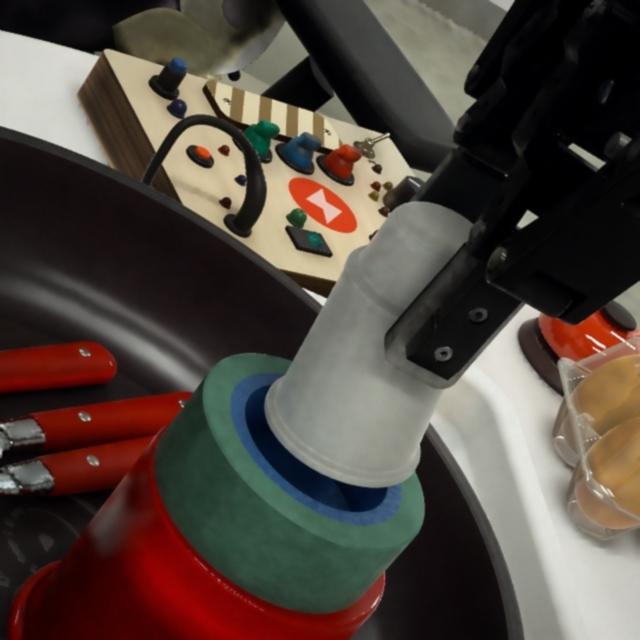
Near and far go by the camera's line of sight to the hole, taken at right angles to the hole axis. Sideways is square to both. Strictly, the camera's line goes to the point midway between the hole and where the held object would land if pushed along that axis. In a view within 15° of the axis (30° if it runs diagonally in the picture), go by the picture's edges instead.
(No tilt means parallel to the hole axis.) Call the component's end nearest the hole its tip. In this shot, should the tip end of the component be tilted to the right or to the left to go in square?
It should be tilted to the left.
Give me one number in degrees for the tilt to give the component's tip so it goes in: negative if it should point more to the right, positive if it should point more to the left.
+10.3°
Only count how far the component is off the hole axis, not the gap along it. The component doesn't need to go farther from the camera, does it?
No, it doesn't.
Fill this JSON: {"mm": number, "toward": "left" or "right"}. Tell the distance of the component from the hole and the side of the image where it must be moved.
{"mm": 2.4, "toward": "left"}
